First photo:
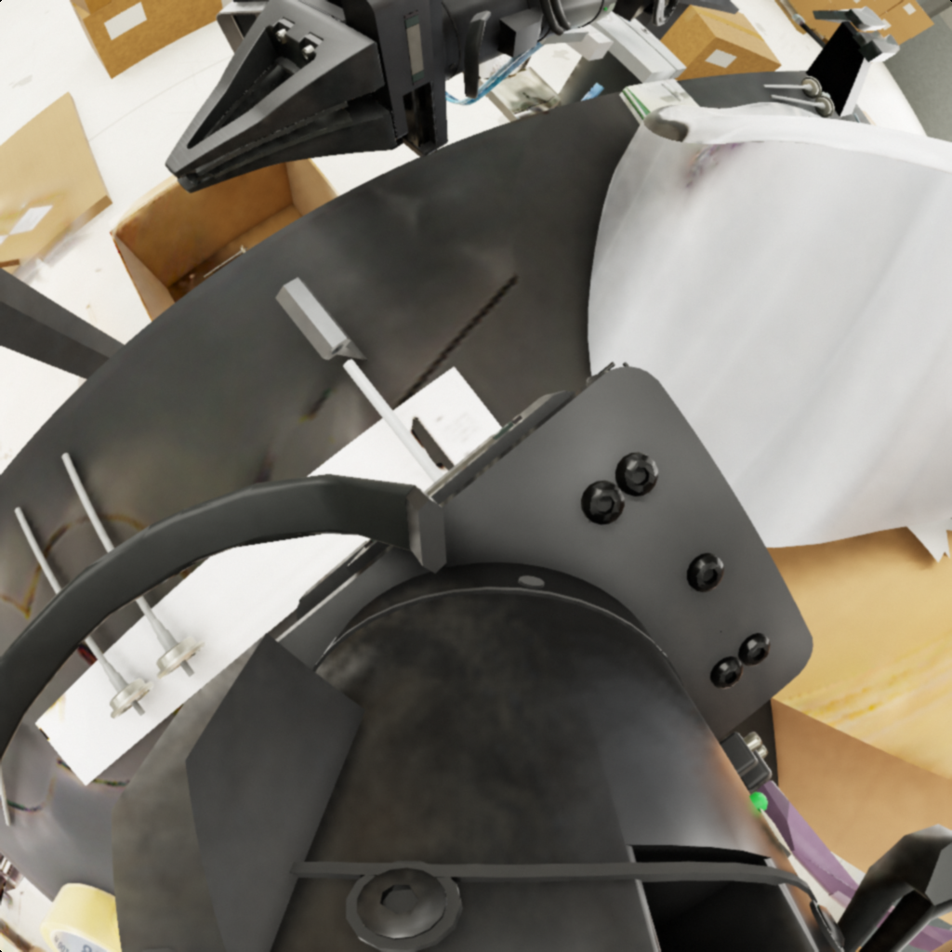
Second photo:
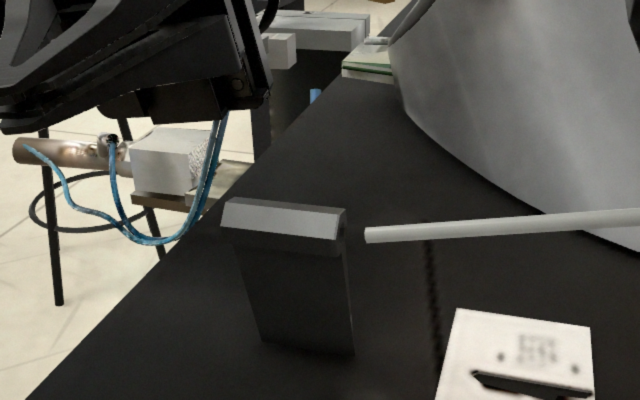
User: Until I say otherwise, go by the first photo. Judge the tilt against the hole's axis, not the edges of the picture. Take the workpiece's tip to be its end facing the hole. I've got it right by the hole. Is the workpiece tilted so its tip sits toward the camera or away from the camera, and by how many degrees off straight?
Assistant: Tip away from the camera, 14°

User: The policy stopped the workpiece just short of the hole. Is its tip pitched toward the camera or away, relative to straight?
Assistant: Its tip is pitched away from the camera.
